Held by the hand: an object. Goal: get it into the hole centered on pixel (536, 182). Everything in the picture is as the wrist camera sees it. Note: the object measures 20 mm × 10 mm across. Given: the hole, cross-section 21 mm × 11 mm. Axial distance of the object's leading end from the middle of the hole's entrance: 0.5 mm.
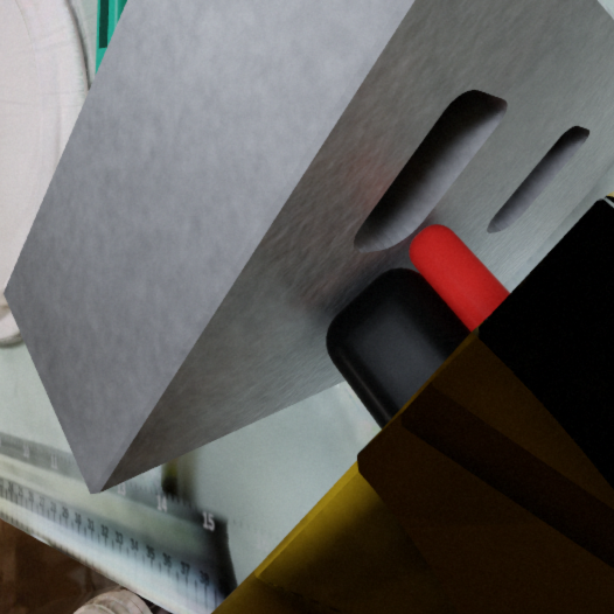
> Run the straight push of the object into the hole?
No. Turn the object 24° counterclockwise, as seen from its rear end. Shift the object 23.3 mm right and 17.2 mm to the far side. Then guide it straight in.
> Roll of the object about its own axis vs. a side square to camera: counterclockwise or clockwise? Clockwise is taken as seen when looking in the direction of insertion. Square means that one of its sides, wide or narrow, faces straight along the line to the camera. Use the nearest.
Counterclockwise
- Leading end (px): [384, 276]
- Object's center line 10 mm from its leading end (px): [438, 341]
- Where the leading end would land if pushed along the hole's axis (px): [381, 273]
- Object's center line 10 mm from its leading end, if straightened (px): [437, 341]
